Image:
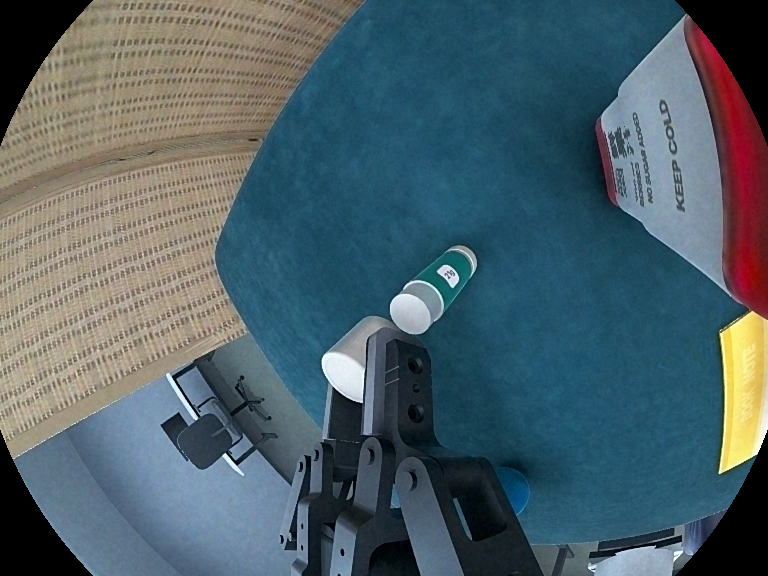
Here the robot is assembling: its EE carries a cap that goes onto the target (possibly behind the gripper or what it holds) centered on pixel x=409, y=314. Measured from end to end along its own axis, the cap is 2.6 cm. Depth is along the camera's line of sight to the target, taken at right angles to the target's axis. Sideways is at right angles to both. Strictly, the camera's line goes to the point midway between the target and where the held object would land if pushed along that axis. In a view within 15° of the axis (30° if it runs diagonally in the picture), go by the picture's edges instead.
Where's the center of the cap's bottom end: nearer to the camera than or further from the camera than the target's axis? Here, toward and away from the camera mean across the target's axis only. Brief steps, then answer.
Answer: Leading end at (382, 340), target at (409, 314)
Gap along the axis ≈ 21.4 mm
Pushed straight on, it lands at (405, 317)
Its miss has a component of 4.6 px further from the camera
Scale that way ≈ 1.58 px/mm
Offset = 4.6 / 1.58 = 2.9 mm
=> further
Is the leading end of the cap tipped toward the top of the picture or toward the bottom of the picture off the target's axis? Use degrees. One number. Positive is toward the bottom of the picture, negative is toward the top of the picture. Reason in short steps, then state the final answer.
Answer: Leading end at (382, 340)
20 mm back along its center line: (355, 369)
If it were straight, that would be at (354, 367)
The difference has a component of 2.8 px toward the bottom of the picture
At about 2.61 px/mm, that's 2.8 / 2.61 = 1.1 mm
Its rear end leans asin(1.1 / 20) = 3° that way, so its leading end points toward the top of the picture
=> -3
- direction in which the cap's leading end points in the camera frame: [0.50, -0.44, 0.75]
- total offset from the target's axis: 2.9 mm
